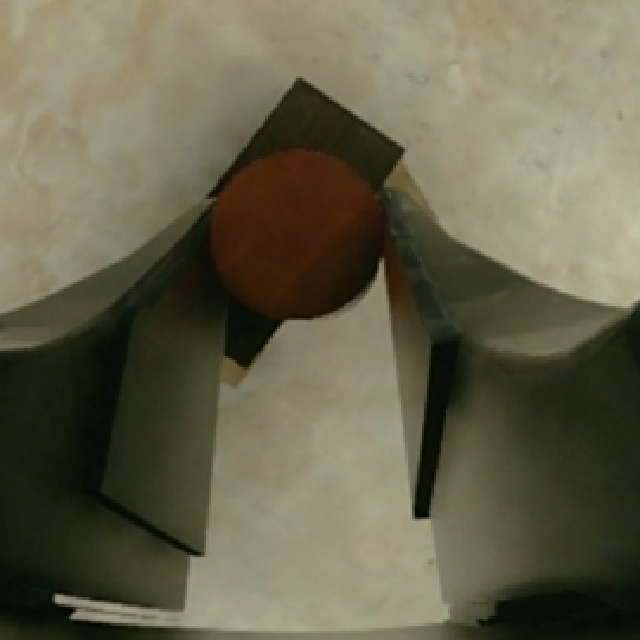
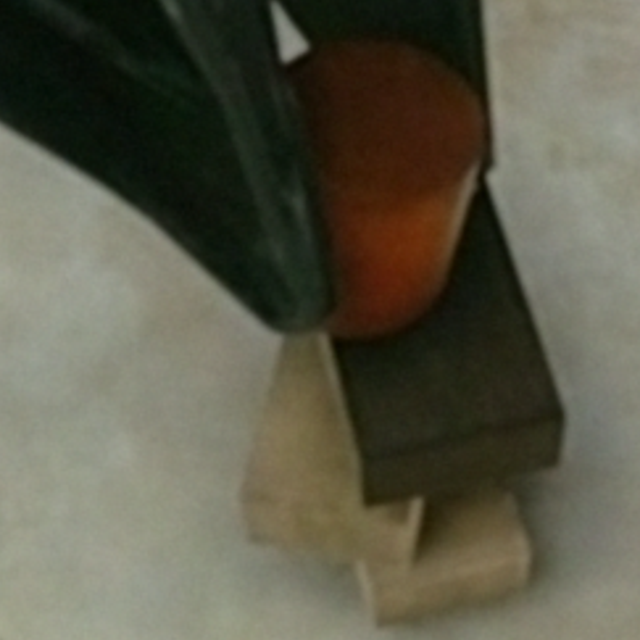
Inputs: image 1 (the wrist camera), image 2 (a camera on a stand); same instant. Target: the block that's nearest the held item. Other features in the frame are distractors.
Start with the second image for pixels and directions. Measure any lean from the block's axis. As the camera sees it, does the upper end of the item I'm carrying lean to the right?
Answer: Yes
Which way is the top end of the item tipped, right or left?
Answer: It's tipped right.
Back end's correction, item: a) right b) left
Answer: b
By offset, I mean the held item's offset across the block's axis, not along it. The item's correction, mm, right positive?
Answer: 10.2 mm
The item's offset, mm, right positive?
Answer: -10.2 mm
